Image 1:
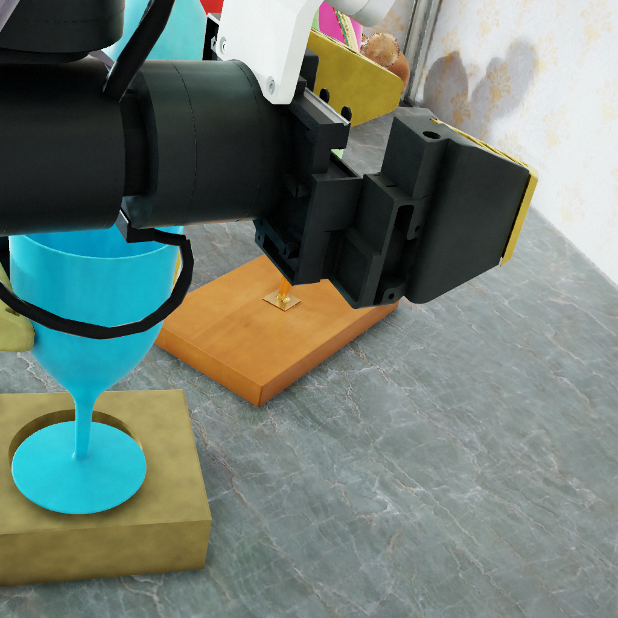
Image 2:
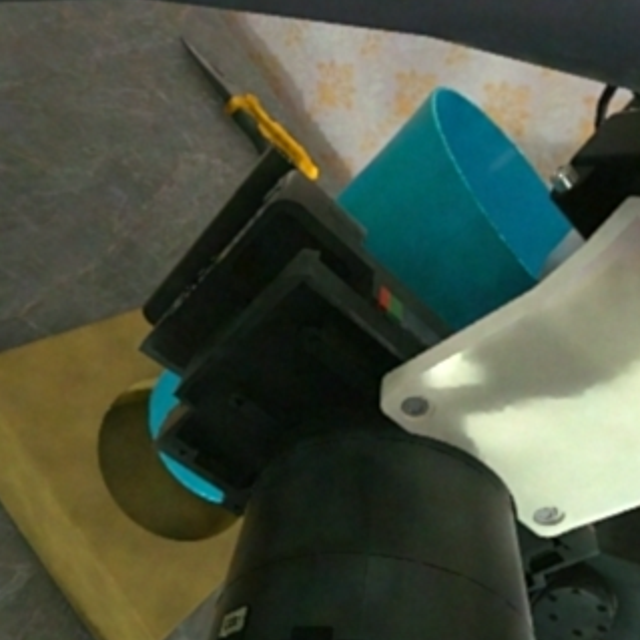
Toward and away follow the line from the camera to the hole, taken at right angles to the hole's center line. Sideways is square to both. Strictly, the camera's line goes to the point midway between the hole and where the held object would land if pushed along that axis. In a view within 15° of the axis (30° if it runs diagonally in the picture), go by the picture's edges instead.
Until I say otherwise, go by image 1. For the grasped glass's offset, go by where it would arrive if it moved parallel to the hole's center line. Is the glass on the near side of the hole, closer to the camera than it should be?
Yes

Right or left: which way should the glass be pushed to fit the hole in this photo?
It should be pushed to the left.

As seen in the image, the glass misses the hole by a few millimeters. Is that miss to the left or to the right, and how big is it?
To the right, 2.5 mm

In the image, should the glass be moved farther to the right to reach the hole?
No
